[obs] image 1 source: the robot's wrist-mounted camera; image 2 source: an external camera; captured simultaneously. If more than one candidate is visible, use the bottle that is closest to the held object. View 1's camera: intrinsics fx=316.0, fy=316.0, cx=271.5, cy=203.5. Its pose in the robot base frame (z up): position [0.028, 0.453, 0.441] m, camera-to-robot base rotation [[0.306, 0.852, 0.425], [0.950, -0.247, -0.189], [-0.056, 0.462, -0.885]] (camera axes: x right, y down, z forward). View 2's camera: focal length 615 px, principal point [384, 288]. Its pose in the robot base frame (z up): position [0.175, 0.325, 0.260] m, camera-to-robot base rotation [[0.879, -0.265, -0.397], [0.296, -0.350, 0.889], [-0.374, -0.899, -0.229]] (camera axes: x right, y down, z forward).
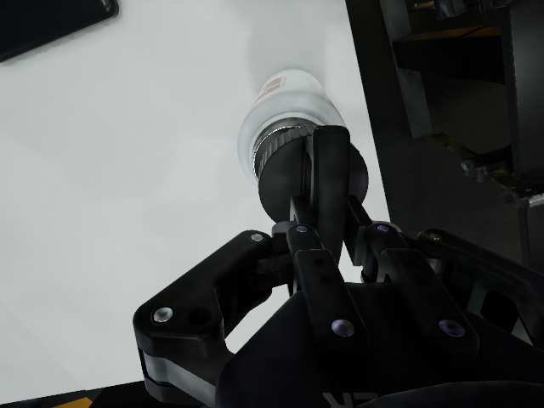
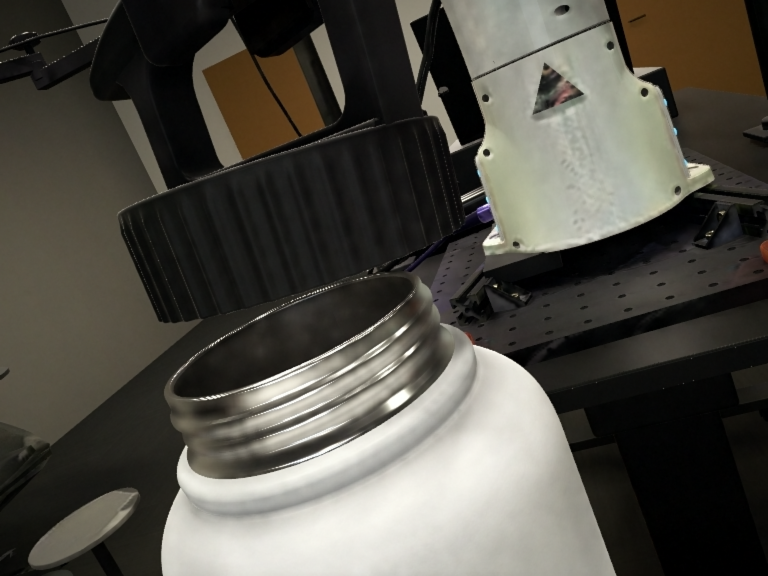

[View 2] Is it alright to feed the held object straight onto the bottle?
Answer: Not yet. Swing the held object's rear end 5° left and 2° closer to the camera, pivoting on its leading end. Move the held object 0.97 cm left and 0.53 cm closer to the camera. Then push it straight on.
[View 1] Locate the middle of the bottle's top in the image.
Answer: [292, 165]
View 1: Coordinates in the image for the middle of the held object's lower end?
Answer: [308, 174]
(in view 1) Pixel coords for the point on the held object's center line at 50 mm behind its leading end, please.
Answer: [321, 211]
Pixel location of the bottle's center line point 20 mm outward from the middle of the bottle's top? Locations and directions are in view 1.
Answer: [292, 176]
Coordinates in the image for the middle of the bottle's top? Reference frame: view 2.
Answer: [292, 327]
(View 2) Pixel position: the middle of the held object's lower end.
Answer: [314, 265]
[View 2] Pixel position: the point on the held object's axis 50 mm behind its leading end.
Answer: [237, 33]
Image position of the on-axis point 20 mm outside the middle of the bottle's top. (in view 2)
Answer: [252, 240]
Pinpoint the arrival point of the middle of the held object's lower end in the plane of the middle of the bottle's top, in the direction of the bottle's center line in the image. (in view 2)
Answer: [331, 303]
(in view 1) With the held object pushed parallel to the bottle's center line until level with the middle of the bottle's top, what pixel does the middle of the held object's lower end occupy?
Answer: [308, 169]
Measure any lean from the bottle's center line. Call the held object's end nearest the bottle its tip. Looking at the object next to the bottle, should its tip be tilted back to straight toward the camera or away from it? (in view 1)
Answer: Its tip should be tilted back away from the camera.
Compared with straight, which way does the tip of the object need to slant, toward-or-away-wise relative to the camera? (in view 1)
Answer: Away from the camera
